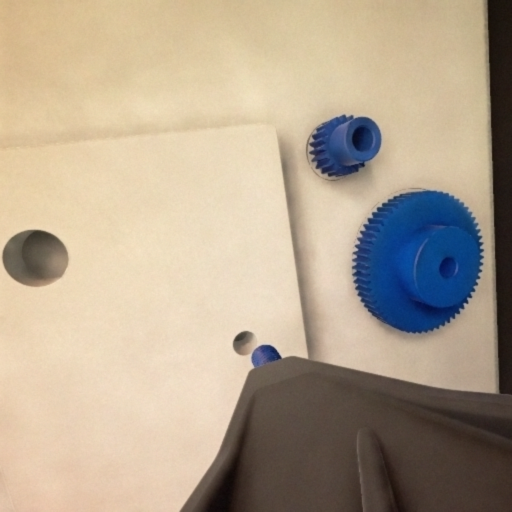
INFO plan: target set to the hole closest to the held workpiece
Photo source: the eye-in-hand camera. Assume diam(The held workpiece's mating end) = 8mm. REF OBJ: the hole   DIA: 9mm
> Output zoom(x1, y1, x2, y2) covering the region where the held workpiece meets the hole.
zoom(200, 290, 310, 400)
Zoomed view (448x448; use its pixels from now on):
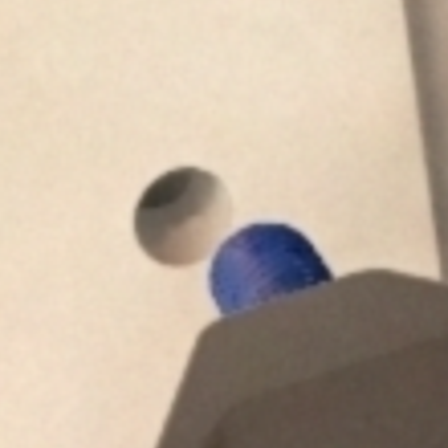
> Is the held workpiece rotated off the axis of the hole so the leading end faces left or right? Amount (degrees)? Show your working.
Leading end at (262, 270)
10 mm back along its center line: (302, 338)
If it were straight, that would be at (309, 335)
The difference has a component of 7.0 px left
At about 14.52 px/mm, that's 7.0 / 14.52 = 0.5 mm
Its rear end leans asin(0.5 / 10) = 3° that way, so its leading end points right
=> Right, 3 deg
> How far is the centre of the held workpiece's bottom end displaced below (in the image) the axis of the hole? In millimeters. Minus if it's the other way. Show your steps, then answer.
Leading end at (262, 270), hole at (185, 217)
Gap along the axis ≈ 22.0 mm
Pushed straight in, it lands at (186, 165)
Its miss has a component of 52.1 px up in the image
Scale that way ≈ 10.81 px/mm
Offset = 52.1 / 10.81 = 4.8 mm
=> -4.8
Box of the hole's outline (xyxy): [135, 168, 234, 266]
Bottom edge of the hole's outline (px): (185, 266)
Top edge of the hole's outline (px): (185, 168)
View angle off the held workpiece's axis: 30 deg
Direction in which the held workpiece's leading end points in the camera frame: [-0.24, -0.15, 0.96]
